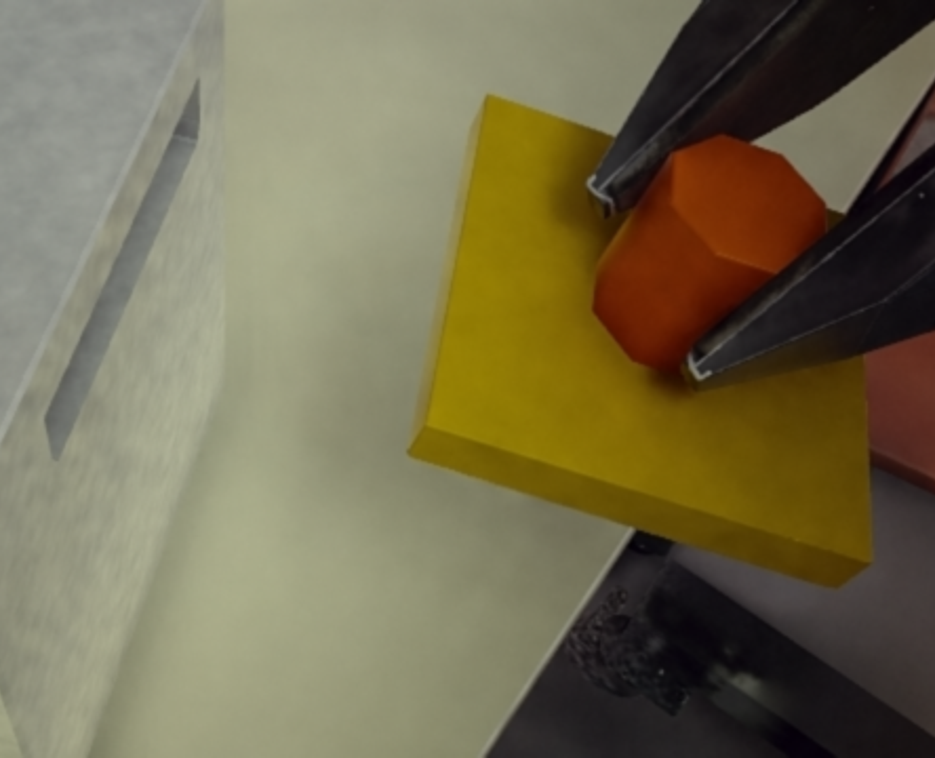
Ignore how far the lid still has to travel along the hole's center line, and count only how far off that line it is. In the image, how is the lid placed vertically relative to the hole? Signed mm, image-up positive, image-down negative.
+7.4 mm
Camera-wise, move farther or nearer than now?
Nearer
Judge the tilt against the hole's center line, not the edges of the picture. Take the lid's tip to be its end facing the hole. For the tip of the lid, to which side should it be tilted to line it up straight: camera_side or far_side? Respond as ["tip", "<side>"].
["tip", "far_side"]
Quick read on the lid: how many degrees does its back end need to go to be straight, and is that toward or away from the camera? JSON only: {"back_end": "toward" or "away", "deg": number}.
{"back_end": "toward", "deg": 10}
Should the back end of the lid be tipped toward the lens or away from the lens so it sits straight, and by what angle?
Toward the lens, 10°
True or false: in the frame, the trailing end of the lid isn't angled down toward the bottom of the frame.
False
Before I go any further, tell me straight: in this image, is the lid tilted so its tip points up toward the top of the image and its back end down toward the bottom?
Yes
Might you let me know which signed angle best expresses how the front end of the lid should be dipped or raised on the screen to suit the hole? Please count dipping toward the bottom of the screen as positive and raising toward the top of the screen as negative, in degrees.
+4°
